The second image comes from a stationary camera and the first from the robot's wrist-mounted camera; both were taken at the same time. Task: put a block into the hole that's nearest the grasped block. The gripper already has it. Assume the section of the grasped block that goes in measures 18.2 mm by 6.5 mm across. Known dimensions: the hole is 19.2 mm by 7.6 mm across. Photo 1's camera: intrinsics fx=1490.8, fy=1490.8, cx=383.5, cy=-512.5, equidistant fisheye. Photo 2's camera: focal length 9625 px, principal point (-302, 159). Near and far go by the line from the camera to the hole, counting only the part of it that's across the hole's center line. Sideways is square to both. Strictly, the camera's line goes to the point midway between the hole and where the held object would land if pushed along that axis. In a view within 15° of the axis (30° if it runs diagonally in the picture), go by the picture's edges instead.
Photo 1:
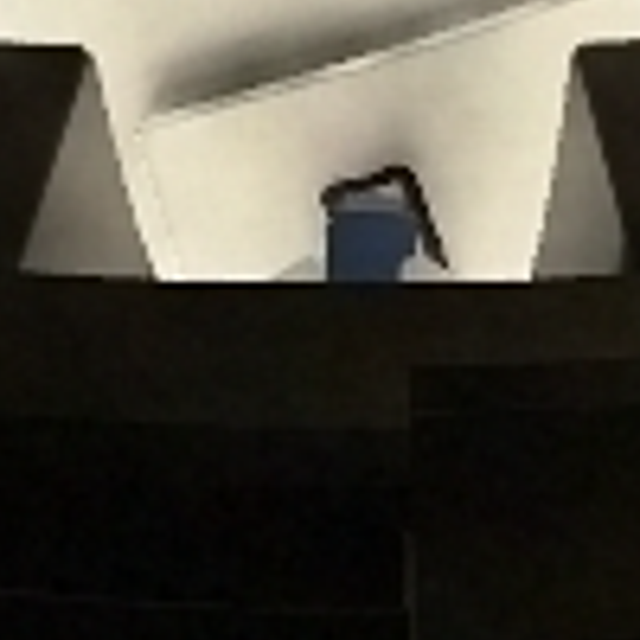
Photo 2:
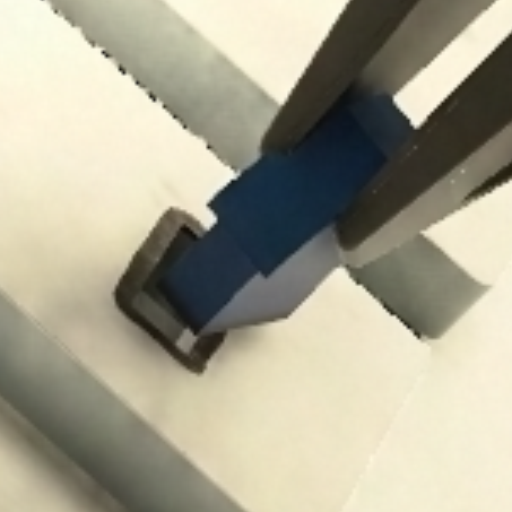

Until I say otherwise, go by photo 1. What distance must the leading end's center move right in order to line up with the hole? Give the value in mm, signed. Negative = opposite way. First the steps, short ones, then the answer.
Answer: Leading end at (364, 265), hole at (394, 262)
Gap along the axis ≈ 2.2 mm
Pushed straight in, it lands at (364, 260)
Its miss has a component of 29.4 px left
Scale that way ≈ 8.55 px/mm
Offset = 29.4 / 8.55 = 3.4 mm
So: 3.4
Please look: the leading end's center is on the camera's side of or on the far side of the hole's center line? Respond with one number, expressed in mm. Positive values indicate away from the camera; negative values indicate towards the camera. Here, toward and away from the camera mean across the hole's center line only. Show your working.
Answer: Photo 1: leading end at (364, 265), hole at (394, 262)
Photo 2: leading end at (220, 302), hole at (185, 289)
Let g be the gap along the axis, d the offset away from photo 1's camera, and s the offset to the right in photo 1
s ≈ -3.4 mm
In photo 1 it looks 0.4 mm out along the axis: 0.28 g + 0.96 d + 0.03 s = 0.4
In photo 2 it looks 1.5 mm out along the axis: 0.88 g + 0.47 d + 0.12 s = 1.5
Solving: g = 2.2 mm, d = -0.1 mm
So: -0.1
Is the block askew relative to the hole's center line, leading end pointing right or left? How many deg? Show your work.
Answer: Leading end at (364, 265)
10 mm back along its center line: (364, 295)
If it were straight, that would be at (362, 289)
The difference has a component of 2.5 px right
At about 9.17 px/mm, that's 2.5 / 9.17 = 0.3 mm
Its rear end leans asin(0.3 / 10) = 2° that way, so its leading end points left
So: 2 degrees left
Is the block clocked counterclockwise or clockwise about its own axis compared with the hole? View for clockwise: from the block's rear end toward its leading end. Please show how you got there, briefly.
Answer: Across its leading end, its midline runs from (336, 263) to (392, 267)
Matched to the hole, that would run from (337, 273) to (391, 257)
So it's rolled about 23° clockwise
So: Clockwise
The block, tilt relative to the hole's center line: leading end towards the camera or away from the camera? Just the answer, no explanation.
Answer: Towards
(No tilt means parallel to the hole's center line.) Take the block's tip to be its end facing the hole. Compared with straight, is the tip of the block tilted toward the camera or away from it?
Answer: The tip is tilted 4° toward the camera.
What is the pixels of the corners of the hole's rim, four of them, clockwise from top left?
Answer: (337, 198), (400, 180), (449, 324), (387, 342)
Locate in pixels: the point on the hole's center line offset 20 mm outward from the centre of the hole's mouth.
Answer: (393, 313)
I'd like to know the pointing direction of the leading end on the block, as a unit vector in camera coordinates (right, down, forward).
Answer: [-0.01, 0.17, 0.99]
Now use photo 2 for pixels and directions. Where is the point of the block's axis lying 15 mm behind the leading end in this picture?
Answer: (320, 200)
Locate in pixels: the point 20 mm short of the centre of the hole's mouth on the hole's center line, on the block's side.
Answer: (314, 158)
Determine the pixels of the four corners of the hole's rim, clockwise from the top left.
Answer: (182, 222), (240, 274), (188, 356), (129, 304)
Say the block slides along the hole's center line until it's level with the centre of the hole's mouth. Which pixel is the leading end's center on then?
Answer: (206, 316)
